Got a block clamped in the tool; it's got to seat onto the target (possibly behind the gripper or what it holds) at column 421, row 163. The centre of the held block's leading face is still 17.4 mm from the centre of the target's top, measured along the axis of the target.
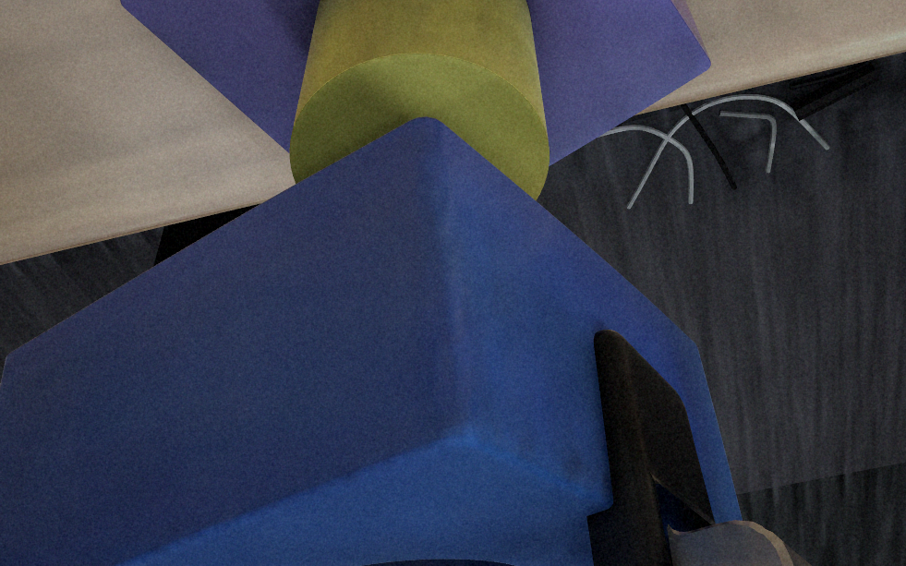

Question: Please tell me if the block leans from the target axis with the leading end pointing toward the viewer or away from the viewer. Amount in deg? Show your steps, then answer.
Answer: Leading end at (379, 351)
30 mm back along its center line: (392, 546)
If it were straight, that would be at (374, 528)
The difference has a component of 23.4 px away from the viewer
At about 3.93 px/mm, that's 23.4 / 3.93 = 6.0 mm
Its rear end leans asin(6.0 / 30) = 12° that way, so its leading end points toward the viewer
Answer: toward, 12°
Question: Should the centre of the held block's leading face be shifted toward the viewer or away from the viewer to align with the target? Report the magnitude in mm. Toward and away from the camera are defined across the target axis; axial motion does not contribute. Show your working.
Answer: Leading end at (379, 351), target at (421, 163)
Gap along the axis ≈ 17.4 mm
Pushed straight on, it lands at (381, 271)
Its miss has a component of 108.1 px away from the viewer
Scale that way ≈ 4.8 px/mm
Offset = 108.1 / 4.8 = 22.5 mm
Answer: toward, 22.5 mm
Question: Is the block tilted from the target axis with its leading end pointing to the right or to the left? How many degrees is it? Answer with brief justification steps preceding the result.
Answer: Leading end at (379, 351)
30 mm back along its center line: (392, 546)
If it were straight, that would be at (374, 528)
The difference has a component of 17.5 px to the right
At about 7.63 px/mm, that's 17.5 / 7.63 = 2.3 mm
Its rear end leans asin(2.3 / 30) = 4° that way, so its leading end points to the left
Answer: left, 4°
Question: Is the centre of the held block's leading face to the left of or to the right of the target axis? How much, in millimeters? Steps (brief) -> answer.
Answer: Leading end at (379, 351), target at (421, 163)
Gap along the axis ≈ 17.4 mm
Pushed straight on, it lands at (381, 271)
Its miss has a component of 39.1 px to the left
Scale that way ≈ 6.41 px/mm
Offset = 39.1 / 6.41 = 6.1 mm
Answer: left, 6.1 mm
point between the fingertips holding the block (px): (399, 417)
